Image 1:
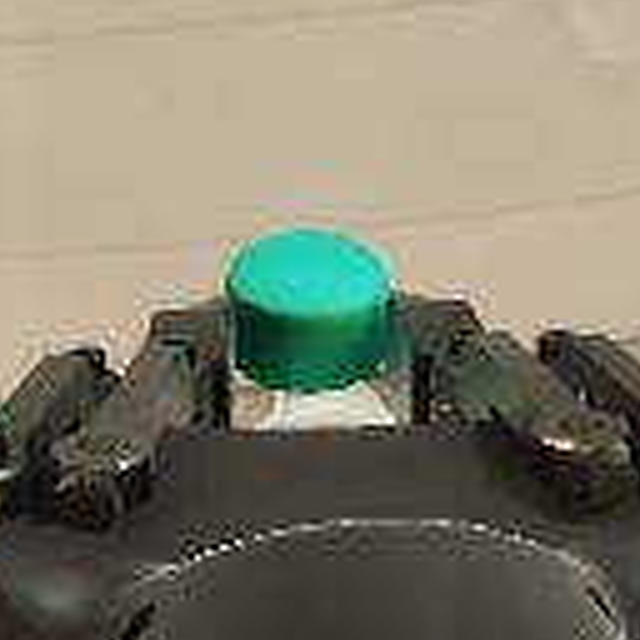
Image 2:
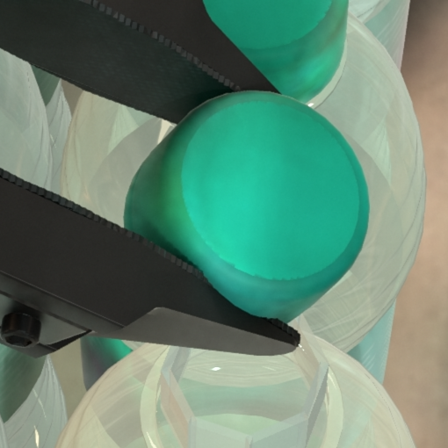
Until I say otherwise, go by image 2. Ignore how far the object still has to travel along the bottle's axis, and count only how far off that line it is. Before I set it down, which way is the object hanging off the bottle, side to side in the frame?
Left
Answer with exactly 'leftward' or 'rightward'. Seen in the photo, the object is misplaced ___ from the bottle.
leftward
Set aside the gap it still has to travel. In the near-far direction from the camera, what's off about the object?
It's too far from the camera.
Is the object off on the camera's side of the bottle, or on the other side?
the other side
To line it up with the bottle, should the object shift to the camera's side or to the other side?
the camera's side
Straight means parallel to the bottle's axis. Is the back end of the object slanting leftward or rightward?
It slants rightward.
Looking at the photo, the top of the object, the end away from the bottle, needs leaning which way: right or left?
left
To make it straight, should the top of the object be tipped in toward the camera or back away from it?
It should be tipped 6 degrees back away from the camera.
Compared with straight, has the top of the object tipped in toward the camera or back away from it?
It has tipped 6 degrees in toward the camera.
